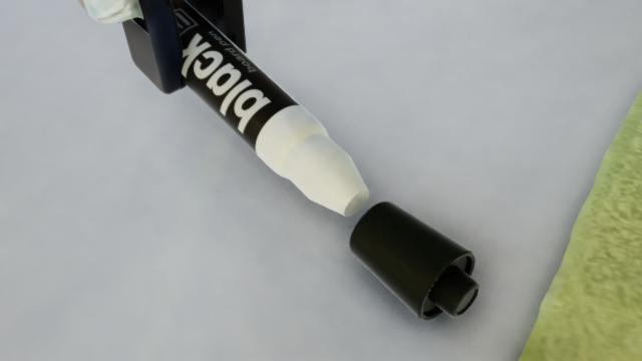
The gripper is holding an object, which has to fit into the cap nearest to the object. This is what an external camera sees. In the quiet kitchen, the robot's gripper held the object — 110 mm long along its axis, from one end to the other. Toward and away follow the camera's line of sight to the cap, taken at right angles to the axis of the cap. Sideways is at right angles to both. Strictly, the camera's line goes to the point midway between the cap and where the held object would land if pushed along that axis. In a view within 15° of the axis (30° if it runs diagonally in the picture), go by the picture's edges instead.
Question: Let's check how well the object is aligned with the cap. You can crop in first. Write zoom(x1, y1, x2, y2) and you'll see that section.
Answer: zoom(210, 40, 450, 280)
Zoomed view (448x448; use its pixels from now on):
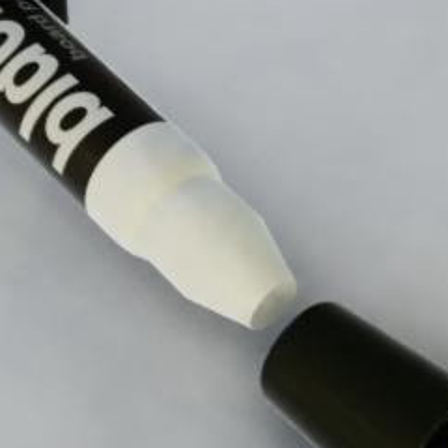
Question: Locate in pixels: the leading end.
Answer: (274, 305)
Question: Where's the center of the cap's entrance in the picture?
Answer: (304, 352)
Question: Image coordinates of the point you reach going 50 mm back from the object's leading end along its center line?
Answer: (46, 88)
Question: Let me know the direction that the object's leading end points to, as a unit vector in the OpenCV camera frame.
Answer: [0.64, 0.62, -0.45]
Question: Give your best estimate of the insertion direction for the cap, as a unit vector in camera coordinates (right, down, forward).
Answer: [0.66, 0.50, -0.56]
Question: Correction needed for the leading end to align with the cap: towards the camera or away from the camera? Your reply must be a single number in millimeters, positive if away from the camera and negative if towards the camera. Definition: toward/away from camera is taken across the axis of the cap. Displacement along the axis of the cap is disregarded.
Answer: 3
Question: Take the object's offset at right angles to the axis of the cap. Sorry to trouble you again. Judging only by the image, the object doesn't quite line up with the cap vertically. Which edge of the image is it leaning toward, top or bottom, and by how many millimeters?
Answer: Top, 2 mm
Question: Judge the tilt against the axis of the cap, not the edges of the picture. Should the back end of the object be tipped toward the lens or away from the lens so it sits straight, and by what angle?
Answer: Away from the lens, 7°
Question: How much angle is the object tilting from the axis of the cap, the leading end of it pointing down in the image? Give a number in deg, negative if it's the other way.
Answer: 6
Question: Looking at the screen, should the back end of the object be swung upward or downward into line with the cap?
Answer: downward
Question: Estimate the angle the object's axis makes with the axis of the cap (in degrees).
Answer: 9°
